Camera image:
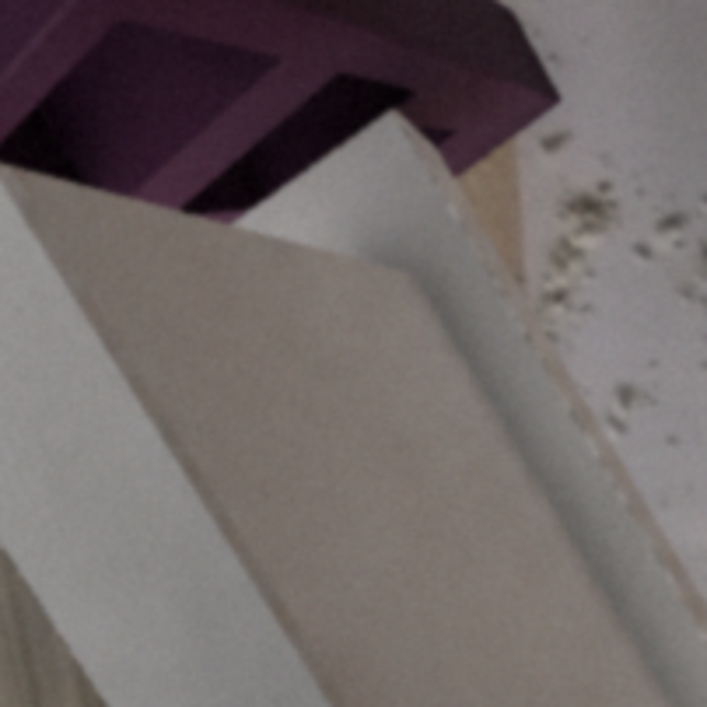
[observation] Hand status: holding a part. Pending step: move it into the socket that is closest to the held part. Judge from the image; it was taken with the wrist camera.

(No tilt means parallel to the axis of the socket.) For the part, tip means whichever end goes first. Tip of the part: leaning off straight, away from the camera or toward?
Away
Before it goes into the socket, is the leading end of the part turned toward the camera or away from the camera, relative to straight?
away
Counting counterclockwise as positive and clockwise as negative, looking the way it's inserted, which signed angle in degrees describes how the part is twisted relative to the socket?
-12°
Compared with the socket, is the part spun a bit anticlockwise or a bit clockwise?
clockwise
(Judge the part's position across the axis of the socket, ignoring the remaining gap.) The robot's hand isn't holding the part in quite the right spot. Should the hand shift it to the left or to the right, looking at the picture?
It should shift it to the left.
